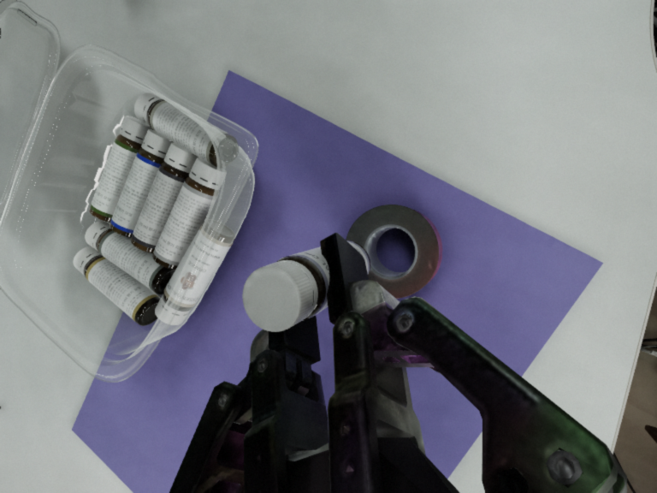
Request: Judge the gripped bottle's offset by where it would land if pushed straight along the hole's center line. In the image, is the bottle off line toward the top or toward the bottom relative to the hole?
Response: Toward the bottom
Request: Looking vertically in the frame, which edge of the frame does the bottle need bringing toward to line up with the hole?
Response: The top edge
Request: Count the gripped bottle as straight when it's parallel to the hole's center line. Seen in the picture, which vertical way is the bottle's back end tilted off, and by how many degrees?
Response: Down, 4°
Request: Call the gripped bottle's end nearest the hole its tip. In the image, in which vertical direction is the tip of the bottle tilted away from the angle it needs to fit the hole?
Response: Up
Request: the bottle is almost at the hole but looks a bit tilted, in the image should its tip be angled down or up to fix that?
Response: its tip should be angled down.
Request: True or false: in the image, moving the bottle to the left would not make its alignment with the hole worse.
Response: False
